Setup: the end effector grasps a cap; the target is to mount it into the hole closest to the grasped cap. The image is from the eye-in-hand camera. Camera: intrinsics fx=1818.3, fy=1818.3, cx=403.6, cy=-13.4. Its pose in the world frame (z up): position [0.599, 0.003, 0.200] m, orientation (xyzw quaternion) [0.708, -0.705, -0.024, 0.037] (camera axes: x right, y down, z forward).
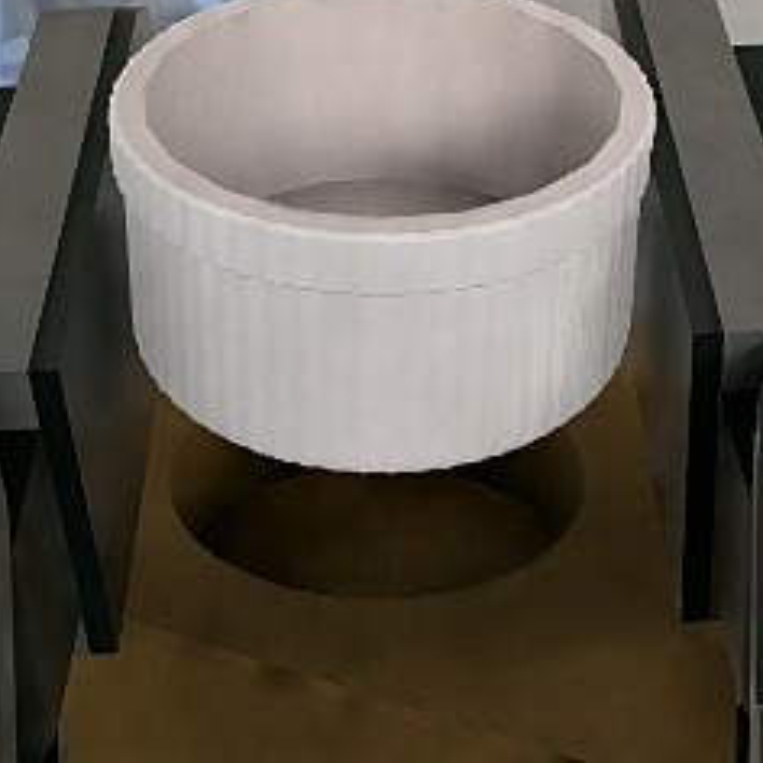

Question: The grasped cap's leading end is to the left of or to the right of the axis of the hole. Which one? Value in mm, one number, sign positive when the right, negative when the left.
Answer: 0

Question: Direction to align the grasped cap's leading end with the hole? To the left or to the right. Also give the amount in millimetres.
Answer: 0 mm

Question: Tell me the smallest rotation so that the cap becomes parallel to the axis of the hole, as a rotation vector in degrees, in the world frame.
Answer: [0, 7, 0]

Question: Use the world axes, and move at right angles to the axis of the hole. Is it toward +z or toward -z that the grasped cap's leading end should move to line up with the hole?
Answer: -z

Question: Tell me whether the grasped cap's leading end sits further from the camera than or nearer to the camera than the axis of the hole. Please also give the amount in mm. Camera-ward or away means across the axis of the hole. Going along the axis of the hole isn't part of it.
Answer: nearer, 19 mm

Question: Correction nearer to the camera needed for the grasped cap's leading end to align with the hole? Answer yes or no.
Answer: no

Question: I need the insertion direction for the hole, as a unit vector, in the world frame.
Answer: [-0.98, 0.00, -0.22]

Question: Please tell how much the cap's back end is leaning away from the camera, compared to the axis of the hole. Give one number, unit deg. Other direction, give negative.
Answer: -7

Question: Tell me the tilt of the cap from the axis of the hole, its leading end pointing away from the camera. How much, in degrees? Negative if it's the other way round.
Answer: 7

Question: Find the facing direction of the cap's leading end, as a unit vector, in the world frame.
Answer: [-0.94, 0.00, -0.34]
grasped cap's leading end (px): (382, 320)
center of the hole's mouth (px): (377, 469)
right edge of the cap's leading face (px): (627, 321)
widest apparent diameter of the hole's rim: 416 px
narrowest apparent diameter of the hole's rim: 233 px
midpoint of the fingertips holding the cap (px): (383, 154)
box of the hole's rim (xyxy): [168, 364, 584, 598]
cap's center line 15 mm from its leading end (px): (383, 111)
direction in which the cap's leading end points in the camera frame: [-0.01, 0.91, 0.42]
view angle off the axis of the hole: 57°
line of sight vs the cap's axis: 55°
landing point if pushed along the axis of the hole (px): (380, 629)
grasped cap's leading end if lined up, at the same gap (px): (379, 194)
